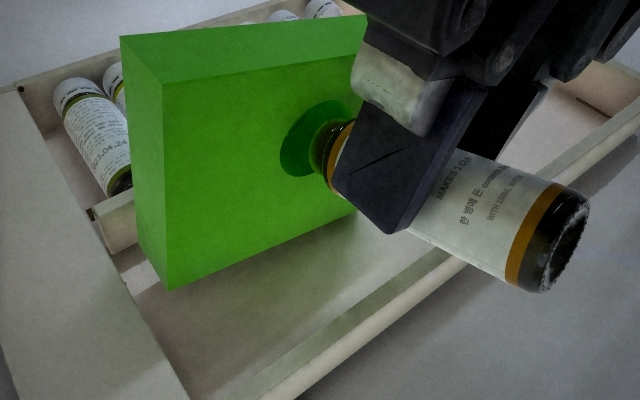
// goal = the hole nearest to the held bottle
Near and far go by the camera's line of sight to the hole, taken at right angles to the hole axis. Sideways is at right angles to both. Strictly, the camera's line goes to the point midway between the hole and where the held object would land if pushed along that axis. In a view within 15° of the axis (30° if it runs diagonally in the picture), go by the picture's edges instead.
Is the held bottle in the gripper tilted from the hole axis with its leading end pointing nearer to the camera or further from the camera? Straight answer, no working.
further
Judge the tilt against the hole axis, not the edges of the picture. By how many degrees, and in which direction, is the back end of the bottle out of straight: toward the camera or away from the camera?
8°, toward the camera
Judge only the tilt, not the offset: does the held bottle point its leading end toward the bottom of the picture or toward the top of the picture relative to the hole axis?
down
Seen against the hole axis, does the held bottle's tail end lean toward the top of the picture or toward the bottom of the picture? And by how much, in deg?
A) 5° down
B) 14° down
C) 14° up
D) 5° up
C
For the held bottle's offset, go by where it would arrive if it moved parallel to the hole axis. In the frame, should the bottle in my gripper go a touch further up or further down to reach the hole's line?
down
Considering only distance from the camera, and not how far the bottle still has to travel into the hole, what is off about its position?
It is too close to the camera
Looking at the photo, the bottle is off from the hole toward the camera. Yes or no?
Yes
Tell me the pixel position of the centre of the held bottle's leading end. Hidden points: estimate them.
(330, 147)
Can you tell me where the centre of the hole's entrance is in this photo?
(317, 140)
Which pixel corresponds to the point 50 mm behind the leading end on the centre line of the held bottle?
(479, 210)
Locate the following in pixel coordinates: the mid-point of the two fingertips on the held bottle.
(409, 195)
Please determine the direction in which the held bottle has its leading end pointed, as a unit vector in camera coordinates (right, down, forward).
[-0.69, -0.38, 0.62]
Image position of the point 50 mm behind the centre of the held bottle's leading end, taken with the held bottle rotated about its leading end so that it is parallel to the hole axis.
(454, 259)
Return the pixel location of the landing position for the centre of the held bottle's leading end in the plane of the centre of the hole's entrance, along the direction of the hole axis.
(316, 133)
